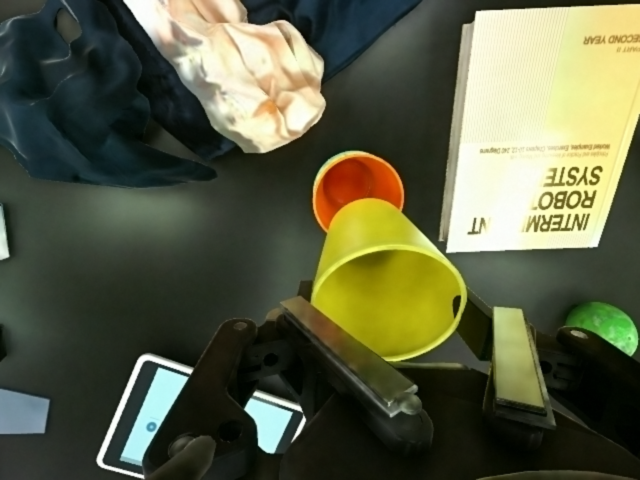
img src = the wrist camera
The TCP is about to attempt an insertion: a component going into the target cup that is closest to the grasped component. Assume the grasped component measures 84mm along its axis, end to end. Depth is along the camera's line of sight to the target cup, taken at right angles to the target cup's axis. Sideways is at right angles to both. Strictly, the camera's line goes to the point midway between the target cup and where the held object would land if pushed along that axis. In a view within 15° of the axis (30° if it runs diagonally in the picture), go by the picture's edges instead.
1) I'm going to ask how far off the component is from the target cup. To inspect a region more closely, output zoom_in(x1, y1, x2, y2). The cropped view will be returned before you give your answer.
zoom_in(270, 130, 520, 380)
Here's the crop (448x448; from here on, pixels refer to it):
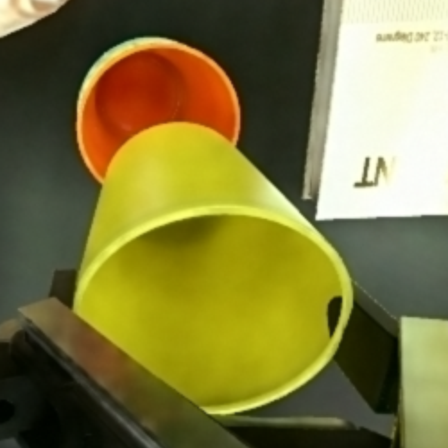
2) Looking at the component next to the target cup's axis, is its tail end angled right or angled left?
left
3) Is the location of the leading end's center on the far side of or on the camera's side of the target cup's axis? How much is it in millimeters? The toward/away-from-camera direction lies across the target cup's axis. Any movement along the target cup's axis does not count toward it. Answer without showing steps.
13 mm to the far side
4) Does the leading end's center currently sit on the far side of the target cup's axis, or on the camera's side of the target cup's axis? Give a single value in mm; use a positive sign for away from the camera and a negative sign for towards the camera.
+13
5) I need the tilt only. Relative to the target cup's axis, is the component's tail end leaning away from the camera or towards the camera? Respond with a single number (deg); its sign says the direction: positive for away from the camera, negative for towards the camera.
+8
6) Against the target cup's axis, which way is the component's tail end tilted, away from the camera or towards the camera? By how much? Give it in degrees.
8° away
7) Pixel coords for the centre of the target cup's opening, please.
x=158, y=127
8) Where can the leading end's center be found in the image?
x=172, y=181
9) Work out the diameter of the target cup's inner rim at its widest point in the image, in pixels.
157
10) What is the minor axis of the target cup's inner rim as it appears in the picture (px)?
148
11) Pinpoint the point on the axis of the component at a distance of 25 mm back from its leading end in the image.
x=180, y=213
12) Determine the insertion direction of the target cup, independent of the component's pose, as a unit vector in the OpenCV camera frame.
[-0.02, -0.35, 0.94]
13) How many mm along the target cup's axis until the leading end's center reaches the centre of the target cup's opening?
Can't tell exactly from this far: probably 16 to 43 mm. A closer look would settle it.
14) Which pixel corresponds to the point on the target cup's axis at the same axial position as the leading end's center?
x=171, y=148
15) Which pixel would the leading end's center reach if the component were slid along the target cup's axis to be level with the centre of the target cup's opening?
x=159, y=156
